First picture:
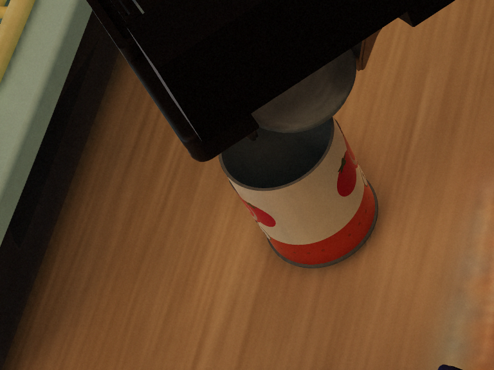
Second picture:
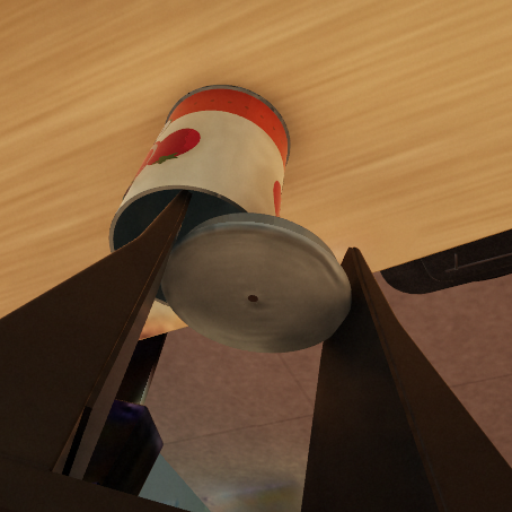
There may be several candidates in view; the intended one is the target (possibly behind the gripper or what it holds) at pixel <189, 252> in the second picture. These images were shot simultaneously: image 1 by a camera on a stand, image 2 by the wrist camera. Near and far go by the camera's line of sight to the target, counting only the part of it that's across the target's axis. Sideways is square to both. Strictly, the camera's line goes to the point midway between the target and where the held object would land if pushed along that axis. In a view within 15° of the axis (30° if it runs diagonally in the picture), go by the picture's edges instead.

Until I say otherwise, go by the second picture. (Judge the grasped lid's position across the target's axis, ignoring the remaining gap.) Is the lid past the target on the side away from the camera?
No
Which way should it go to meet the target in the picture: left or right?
Left
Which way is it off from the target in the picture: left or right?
Right
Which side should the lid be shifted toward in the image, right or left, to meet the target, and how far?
Left, 18.5 mm
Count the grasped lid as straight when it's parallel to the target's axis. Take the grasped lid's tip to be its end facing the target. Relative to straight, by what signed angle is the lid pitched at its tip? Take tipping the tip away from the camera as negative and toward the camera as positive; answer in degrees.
+6°
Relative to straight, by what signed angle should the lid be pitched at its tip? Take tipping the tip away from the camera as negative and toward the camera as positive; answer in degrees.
-6°
